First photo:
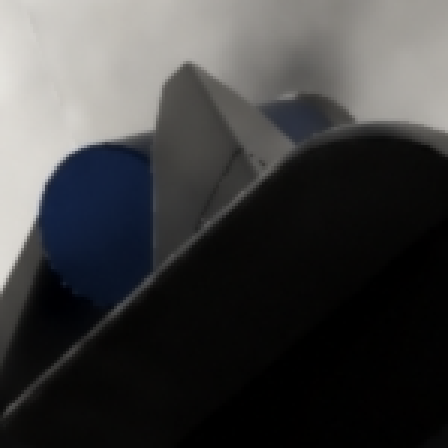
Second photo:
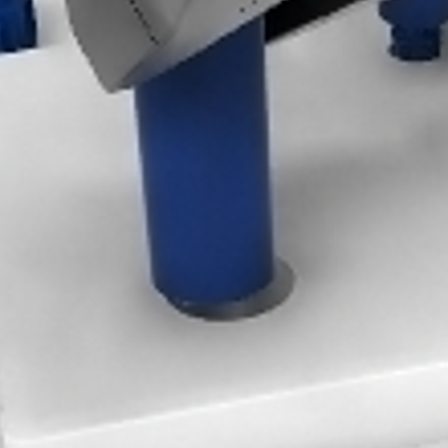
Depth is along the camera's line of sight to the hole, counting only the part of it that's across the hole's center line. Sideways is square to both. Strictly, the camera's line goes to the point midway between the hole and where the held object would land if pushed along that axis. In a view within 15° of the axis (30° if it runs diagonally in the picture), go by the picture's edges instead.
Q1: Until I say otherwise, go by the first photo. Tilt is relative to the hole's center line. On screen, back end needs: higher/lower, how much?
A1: Lower, 4°

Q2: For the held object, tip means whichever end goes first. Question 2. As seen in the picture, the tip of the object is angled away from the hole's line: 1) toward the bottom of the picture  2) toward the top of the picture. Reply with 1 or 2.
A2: 1

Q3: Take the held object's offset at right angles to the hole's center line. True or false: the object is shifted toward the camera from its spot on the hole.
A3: False

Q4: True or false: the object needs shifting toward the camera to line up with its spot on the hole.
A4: True
